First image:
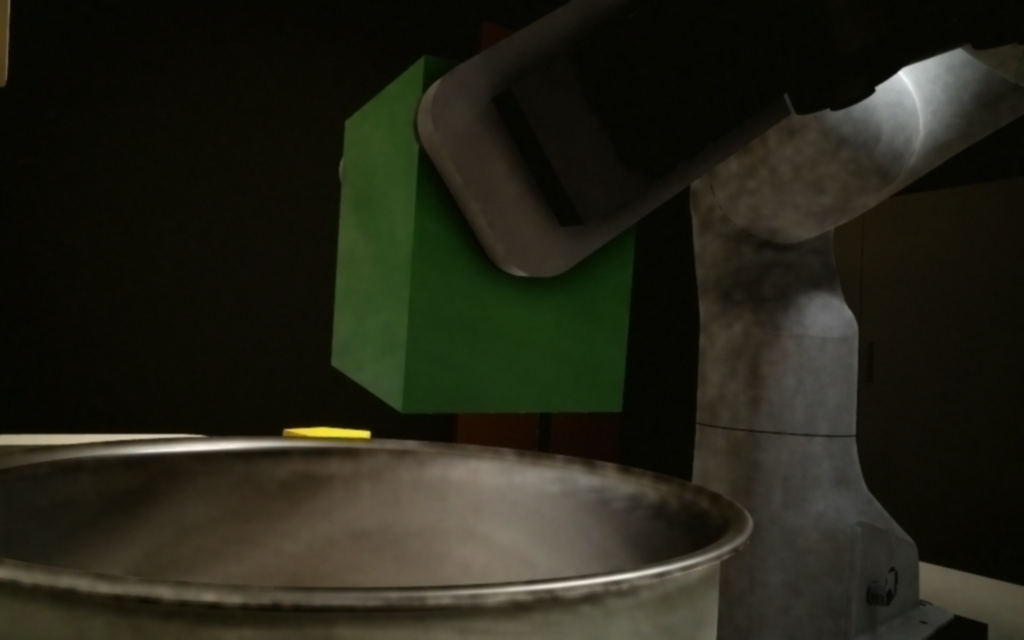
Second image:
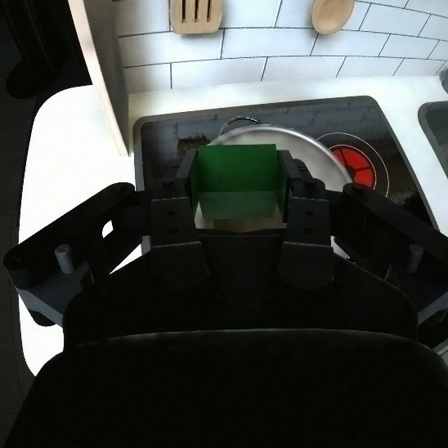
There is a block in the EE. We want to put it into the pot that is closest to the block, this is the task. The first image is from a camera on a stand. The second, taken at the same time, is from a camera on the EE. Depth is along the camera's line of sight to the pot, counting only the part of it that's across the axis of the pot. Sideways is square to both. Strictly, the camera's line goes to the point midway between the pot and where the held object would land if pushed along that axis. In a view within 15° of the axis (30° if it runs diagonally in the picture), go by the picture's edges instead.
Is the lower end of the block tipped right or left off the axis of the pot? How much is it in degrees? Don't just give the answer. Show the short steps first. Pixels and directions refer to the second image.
Lower end at (237, 197)
30 mm back along its center line: (238, 173)
If it were straight, that would be at (244, 174)
The difference has a component of 6.7 px left
At about 2.01 px/mm, that's 6.7 / 2.01 = 3.3 mm
Its rear end leans asin(3.3 / 30) = 6° that way, so its lower end points right
Answer: Right, 6 deg

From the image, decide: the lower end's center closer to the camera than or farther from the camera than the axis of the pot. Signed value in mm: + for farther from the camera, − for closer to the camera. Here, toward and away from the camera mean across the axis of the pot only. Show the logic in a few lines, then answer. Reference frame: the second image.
The second image: lower end at (237, 197), pot at (276, 199)
The first image: lower end at (458, 385), pot at (358, 477)
Let g be the gap along the axis, d the offset away from the second image's camera, and s the offset to the right in the second image
s ≈ -22.5 mm
In the second image it looks -11.4 mm out along the axis: 0.44 g + 0.89 d + 0.12 s = -11.4
In the first image it looks 12.2 mm out along the axis: 0.99 g + 0.04 d + 0.15 s = 12.2
Solving: g = 16.5 mm, d = -17.9 mm
Answer: -17.9
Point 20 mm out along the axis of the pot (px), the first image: (367, 353)
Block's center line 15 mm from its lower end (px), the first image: (465, 271)
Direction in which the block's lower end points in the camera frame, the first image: [-0.07, 1.00, 0.05]
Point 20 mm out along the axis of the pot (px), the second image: (284, 187)
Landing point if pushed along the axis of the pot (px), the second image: (234, 207)
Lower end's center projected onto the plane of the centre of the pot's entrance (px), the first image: (450, 511)

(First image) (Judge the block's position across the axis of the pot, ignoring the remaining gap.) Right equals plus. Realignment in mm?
-13.4 mm

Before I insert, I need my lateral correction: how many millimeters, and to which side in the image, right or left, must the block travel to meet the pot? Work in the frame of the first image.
13.4 mm, left
